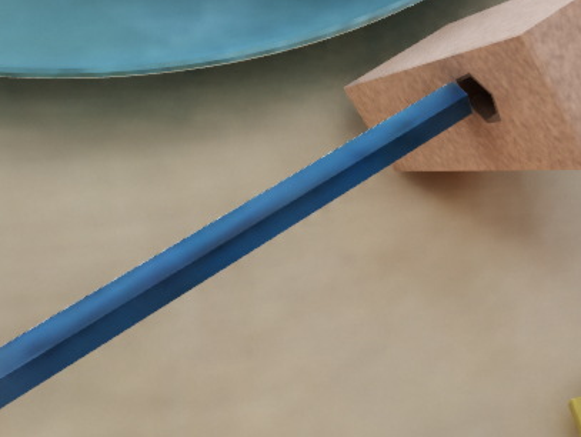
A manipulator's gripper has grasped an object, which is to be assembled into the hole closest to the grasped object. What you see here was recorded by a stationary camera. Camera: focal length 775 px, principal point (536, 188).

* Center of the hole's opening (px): (478, 98)
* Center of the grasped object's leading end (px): (459, 97)
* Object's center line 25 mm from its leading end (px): (337, 170)
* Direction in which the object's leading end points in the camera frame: [0.71, -0.51, 0.49]
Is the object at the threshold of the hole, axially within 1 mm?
Yes
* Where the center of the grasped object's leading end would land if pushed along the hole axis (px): (461, 95)
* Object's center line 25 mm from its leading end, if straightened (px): (338, 177)
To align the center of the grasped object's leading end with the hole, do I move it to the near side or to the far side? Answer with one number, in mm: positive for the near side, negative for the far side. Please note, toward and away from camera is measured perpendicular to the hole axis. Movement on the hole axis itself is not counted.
5
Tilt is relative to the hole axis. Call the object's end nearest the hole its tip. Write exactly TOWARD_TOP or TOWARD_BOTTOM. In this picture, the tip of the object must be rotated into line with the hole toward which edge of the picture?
TOWARD_TOP
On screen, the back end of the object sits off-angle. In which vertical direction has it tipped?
Up
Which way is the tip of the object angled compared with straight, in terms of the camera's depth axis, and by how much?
Away from the camera, 4°
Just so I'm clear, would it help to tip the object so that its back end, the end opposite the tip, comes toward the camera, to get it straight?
No
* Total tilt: 4°
